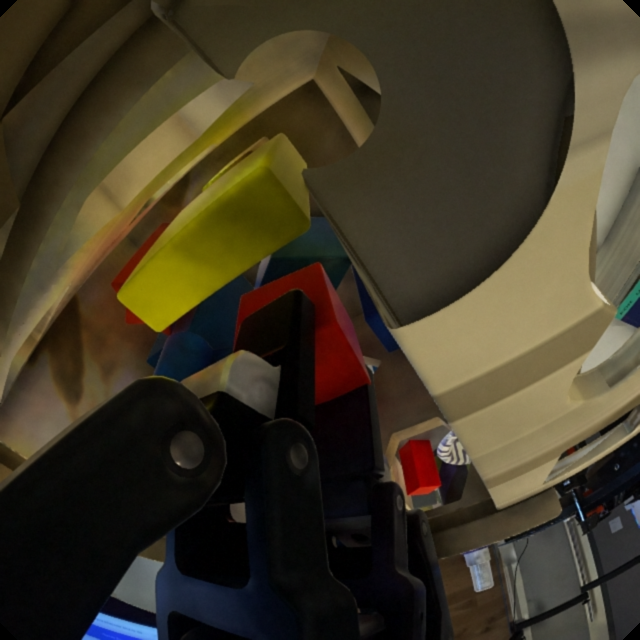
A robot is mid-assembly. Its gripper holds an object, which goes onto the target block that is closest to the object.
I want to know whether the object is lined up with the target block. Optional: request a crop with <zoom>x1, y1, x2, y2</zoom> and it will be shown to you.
<zoom>210, 190, 380, 360</zoom>
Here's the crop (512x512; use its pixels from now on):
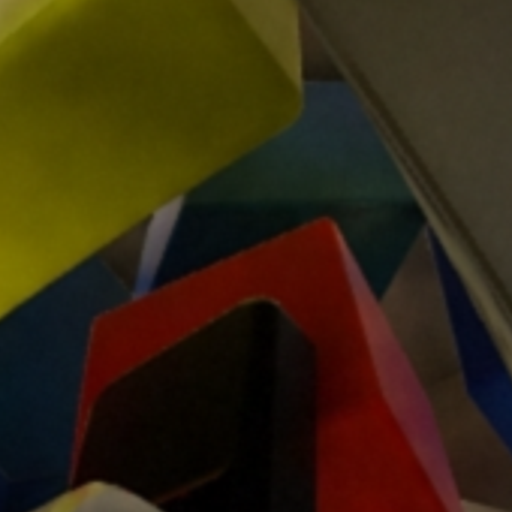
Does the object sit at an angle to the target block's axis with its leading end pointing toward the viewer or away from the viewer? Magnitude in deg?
0 degrees
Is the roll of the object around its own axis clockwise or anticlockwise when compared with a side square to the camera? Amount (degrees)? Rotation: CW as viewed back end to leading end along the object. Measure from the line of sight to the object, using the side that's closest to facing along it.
29 degrees anticlockwise
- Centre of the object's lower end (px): [265, 359]
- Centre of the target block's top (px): [265, 298]
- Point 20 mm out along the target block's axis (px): [265, 402]
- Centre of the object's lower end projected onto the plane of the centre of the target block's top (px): [265, 295]
